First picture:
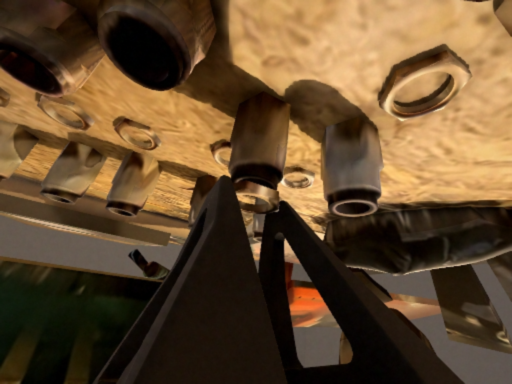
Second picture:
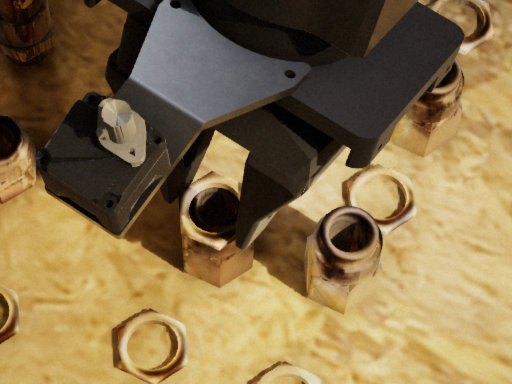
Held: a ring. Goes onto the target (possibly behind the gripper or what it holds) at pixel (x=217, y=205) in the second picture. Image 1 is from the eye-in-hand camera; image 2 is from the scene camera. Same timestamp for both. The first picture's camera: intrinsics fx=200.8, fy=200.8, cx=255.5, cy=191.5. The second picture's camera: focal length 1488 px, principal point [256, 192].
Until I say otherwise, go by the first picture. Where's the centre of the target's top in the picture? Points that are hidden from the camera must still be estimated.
[253, 187]
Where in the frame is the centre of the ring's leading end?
[251, 196]
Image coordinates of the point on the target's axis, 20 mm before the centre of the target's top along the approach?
[245, 231]
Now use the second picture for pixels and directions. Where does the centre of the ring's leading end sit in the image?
[215, 212]
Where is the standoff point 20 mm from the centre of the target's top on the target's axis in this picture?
[217, 181]
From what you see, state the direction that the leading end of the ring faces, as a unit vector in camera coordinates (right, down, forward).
[-0.01, 0.41, 0.91]
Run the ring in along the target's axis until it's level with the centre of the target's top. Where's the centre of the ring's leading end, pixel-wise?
[215, 215]
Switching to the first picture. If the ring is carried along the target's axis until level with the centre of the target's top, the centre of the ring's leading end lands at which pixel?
[252, 190]
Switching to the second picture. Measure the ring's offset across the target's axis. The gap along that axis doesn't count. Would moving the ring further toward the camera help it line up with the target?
No
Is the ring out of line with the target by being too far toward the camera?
Yes
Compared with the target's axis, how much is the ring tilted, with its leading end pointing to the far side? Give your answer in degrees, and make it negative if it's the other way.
1
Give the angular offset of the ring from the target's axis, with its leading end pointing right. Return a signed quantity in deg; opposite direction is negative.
1
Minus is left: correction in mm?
0.7 mm
